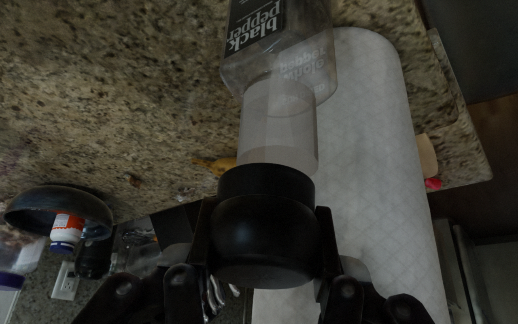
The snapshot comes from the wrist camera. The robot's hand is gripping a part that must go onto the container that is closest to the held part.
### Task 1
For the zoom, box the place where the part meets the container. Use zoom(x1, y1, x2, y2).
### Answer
zoom(150, 114, 360, 324)
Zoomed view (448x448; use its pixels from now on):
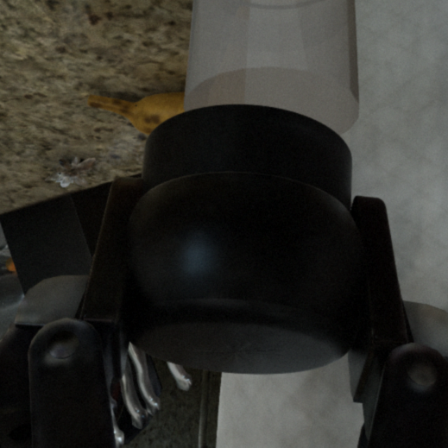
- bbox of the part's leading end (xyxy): [145, 103, 351, 204]

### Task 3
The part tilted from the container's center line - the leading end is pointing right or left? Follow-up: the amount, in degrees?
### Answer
right, 1 deg
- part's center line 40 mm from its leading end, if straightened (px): [240, 338]
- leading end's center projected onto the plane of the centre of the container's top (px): [249, 112]

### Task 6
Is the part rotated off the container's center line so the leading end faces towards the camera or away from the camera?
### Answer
away

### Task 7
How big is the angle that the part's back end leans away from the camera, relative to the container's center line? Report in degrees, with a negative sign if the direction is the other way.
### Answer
-4
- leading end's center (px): [247, 159]
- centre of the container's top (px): [270, 113]
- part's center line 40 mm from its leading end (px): [236, 335]
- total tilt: 4 deg
